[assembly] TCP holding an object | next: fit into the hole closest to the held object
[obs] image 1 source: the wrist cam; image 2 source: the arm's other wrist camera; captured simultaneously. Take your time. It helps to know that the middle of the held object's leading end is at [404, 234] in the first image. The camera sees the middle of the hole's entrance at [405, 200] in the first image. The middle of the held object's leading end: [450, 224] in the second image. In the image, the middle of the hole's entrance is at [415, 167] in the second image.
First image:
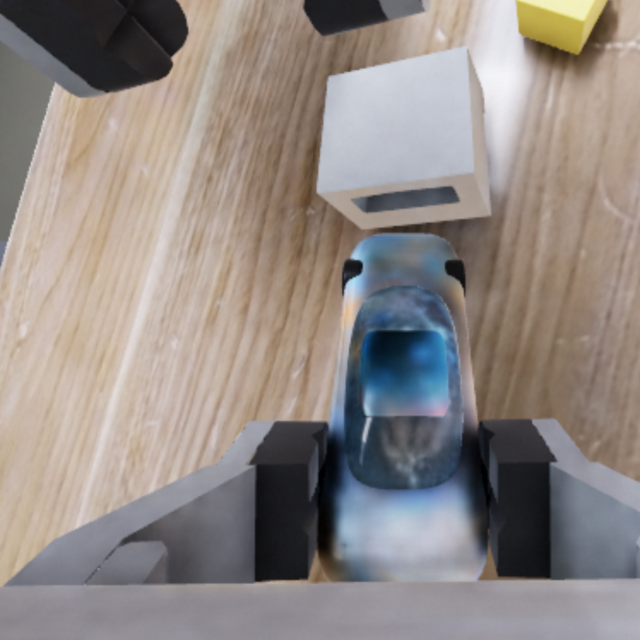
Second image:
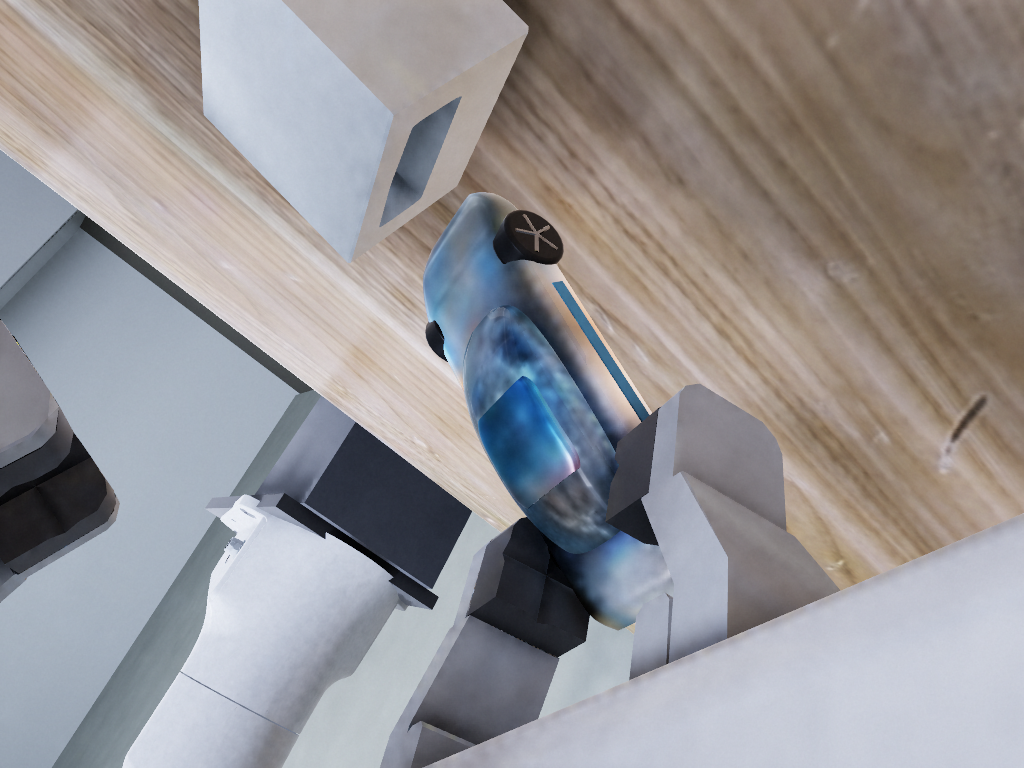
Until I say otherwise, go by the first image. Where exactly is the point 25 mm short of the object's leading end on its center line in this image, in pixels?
[403, 311]
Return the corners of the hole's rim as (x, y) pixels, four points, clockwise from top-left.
[347, 198], [452, 184], [461, 202], [364, 213]
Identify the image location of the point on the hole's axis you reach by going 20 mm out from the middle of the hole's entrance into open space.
[404, 262]
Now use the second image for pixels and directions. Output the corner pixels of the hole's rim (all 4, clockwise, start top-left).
[409, 127], [463, 93], [421, 198], [375, 231]
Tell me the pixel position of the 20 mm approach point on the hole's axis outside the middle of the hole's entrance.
[489, 243]
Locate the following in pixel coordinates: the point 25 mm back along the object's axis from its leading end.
[515, 334]
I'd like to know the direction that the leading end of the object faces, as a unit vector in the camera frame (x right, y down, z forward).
[-0.48, -0.83, 0.28]
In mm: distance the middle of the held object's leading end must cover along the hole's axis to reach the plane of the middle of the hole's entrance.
13.0 mm
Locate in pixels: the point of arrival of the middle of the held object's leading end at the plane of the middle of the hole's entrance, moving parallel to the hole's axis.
[401, 174]
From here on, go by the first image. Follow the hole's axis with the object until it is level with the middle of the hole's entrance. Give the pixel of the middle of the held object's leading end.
[404, 194]
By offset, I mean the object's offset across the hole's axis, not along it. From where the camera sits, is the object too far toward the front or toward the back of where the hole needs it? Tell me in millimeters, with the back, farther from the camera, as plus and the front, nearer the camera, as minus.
-4.4 mm
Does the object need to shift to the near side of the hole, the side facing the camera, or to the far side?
far
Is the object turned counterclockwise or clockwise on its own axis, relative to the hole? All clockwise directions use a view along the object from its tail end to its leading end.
Clockwise
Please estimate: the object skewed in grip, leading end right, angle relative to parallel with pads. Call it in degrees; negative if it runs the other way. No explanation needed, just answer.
0
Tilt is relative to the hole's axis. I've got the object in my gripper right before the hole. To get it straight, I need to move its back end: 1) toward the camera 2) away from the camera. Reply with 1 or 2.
2
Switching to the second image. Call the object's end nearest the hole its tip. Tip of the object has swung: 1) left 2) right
2
